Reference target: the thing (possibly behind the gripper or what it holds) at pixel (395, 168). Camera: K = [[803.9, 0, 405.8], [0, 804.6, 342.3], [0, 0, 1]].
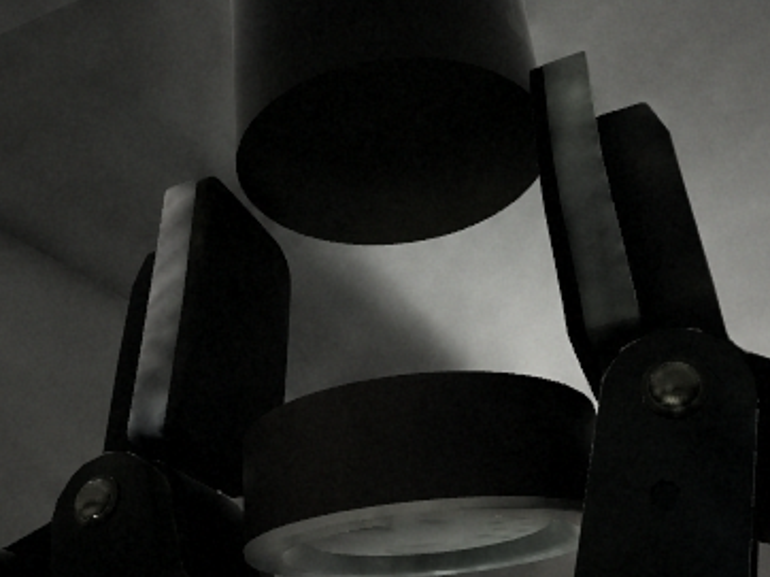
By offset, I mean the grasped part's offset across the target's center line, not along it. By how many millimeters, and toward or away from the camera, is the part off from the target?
3.3 mm away from the camera.
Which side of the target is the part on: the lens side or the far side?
the far side
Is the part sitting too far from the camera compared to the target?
Yes
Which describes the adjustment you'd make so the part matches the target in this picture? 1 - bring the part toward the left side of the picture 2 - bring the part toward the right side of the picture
2
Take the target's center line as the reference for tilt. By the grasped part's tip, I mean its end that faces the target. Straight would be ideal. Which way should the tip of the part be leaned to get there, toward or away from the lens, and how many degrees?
Toward the lens, 2°
